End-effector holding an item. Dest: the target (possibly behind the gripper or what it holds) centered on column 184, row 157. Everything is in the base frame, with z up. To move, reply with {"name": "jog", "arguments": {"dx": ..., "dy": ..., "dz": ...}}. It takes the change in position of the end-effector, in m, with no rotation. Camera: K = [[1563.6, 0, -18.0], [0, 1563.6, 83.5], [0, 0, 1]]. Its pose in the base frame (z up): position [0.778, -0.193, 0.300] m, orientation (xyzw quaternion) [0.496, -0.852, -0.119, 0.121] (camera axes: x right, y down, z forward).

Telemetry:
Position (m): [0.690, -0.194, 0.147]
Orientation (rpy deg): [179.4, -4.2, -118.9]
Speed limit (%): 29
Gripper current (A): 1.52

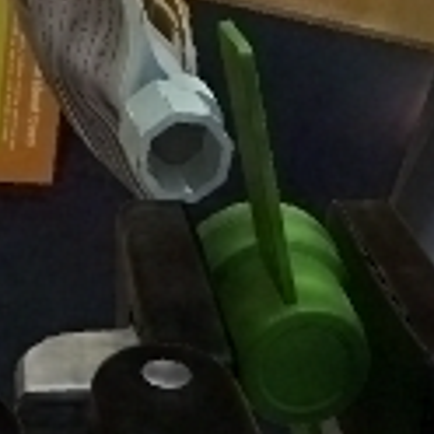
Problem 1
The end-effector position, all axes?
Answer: [0.690, -0.194, 0.147]
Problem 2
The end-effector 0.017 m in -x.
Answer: {"name": "jog", "arguments": {"dx": -0.017, "dy": 0.000, "dz": 0.000}}
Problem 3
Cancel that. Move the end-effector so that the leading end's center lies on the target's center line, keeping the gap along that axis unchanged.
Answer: {"name": "jog", "arguments": {"dx": 0.003, "dy": 0.000, "dz": 0.000}}
